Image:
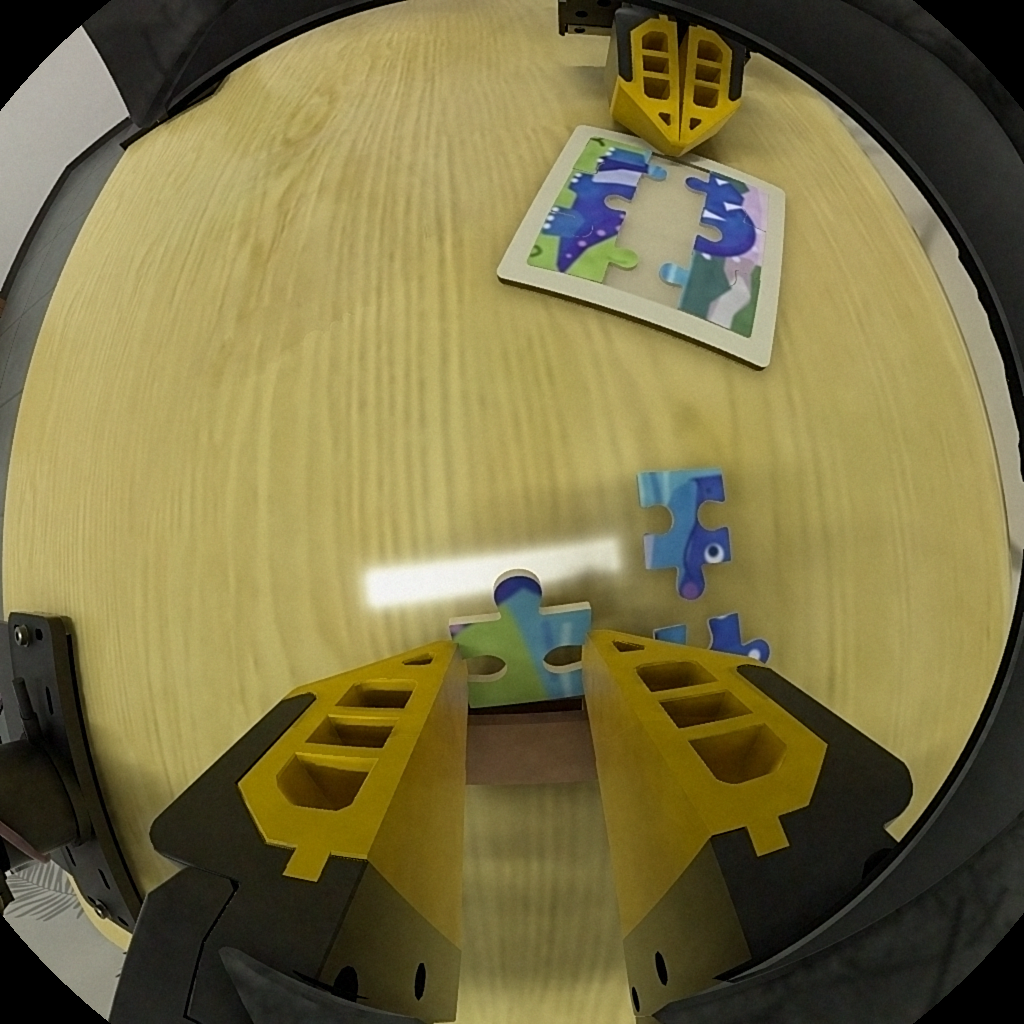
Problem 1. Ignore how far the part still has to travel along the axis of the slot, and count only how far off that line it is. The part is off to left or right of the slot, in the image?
Right
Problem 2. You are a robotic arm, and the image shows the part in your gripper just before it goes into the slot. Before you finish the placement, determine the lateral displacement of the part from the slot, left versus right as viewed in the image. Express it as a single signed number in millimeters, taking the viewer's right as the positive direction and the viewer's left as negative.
+1.7 mm
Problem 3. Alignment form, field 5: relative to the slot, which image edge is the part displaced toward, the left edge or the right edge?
Right edge
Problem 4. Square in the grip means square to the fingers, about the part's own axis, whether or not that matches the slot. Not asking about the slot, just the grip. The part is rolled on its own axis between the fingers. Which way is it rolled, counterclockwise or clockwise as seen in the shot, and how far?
Counterclockwise, 3°
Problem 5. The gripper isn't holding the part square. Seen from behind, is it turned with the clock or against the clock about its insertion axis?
It's turned against the clock.
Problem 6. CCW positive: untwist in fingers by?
-3°
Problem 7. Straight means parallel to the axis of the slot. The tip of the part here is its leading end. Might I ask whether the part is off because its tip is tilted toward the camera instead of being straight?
No
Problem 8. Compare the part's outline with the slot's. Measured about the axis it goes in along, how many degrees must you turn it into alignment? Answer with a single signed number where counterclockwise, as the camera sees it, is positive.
-6 degrees
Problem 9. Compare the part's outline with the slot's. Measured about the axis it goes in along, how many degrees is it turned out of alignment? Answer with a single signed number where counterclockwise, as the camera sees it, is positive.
+6 degrees
